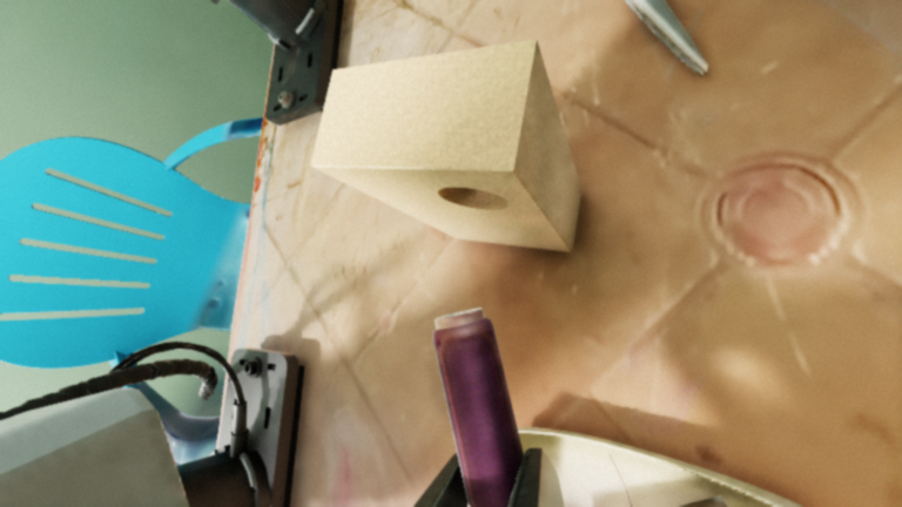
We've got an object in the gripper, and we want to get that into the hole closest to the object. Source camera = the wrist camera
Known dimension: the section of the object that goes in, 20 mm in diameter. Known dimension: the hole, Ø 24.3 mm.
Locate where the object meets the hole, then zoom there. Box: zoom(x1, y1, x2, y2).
zoom(200, 47, 660, 507)
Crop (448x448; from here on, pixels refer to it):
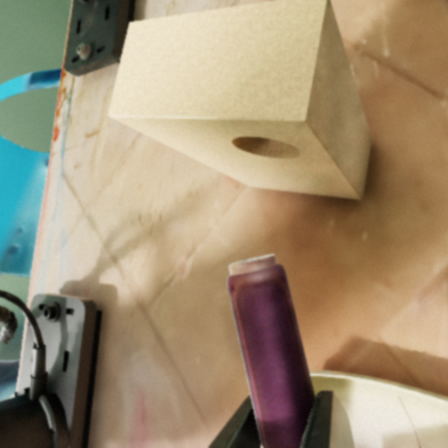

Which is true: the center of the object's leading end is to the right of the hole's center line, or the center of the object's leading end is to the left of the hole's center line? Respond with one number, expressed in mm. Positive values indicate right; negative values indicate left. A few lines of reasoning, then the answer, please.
Leading end at x=251, y=259, hole at x=266, y=148
Gap along the axis ≈ 38.0 mm
Pushed straight in, it lands at x=272, y=149
Its miss has a component of 5.8 px right
Scale that way ≈ 2.92 px/mm
Offset = 5.8 / 2.92 = 2.0 mm
Answer: 2.0

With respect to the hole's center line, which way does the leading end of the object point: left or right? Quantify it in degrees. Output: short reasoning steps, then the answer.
Leading end at x=251, y=259
50 mm back along its center line: x=287, y=414
If it were straight, that would be at x=223, y=415
The difference has a component of 63.2 px right
At about 3.16 px/mm, that's 63.2 / 3.16 = 20.0 mm
Its rear end leans asin(20.0 / 50) = 24° that way, so its leading end points left
Answer: left, 24°
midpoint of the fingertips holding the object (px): x=295, y=402
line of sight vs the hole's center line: 75°
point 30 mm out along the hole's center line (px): x=250, y=234
